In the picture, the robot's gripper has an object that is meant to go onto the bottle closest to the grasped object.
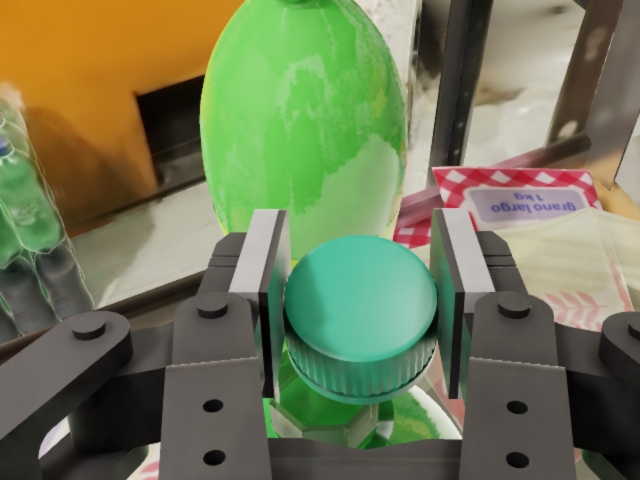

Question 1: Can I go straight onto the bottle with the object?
No. Tilt the object's back end 3° away from the camera, pivoting on its lower end. Move the object 8.3 mm left and 1.8 mm toward the camera. Then push it straight on.
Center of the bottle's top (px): [323, 381]
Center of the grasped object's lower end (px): [360, 336]
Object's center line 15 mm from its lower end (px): [360, 296]
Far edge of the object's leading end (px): [359, 275]
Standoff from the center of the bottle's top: 15.3 mm
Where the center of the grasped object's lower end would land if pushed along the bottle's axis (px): [359, 374]
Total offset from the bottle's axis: 8.5 mm
